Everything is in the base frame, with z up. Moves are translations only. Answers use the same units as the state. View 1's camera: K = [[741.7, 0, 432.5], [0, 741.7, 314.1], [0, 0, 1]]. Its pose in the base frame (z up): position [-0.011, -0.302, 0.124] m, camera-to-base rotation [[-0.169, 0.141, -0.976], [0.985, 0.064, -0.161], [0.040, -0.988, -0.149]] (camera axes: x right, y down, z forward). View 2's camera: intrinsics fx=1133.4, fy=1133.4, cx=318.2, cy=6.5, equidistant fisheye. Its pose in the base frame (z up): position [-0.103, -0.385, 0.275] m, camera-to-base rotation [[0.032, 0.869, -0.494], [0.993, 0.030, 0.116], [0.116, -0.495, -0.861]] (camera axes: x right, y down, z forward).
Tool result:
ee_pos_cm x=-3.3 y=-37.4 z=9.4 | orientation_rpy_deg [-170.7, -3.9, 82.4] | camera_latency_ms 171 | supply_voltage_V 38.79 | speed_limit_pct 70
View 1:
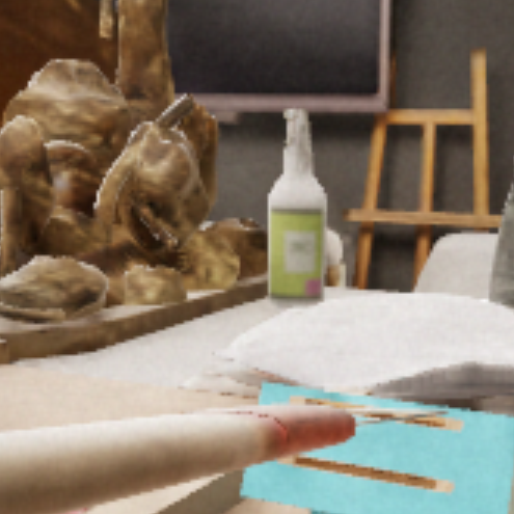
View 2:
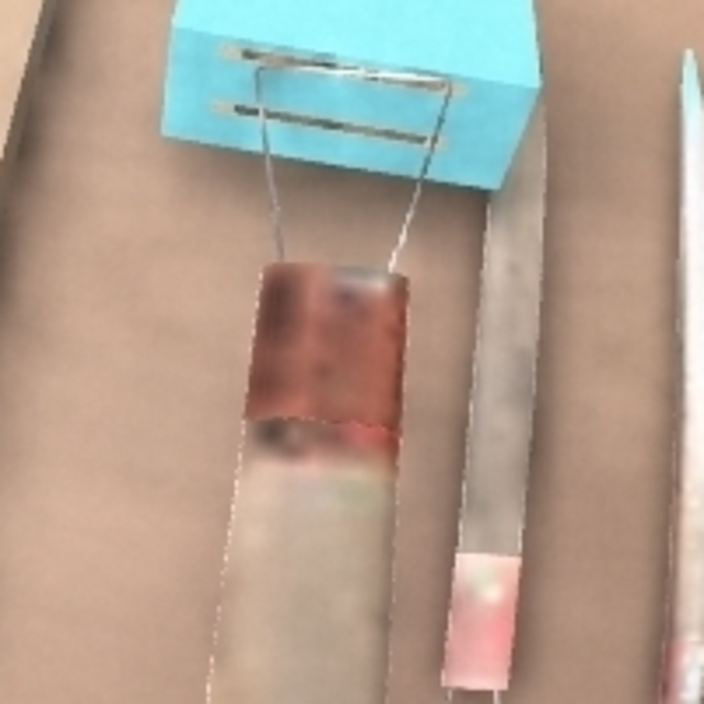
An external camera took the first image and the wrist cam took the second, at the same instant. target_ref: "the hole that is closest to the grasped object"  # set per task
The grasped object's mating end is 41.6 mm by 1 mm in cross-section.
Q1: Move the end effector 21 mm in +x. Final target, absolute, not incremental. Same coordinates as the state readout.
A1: x=-1.2 y=-37.4 z=9.4
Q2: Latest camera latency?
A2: 171 ms
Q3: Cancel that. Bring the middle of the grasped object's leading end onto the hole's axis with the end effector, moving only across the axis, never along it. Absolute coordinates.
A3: x=-3.3 y=-37.6 z=9.3
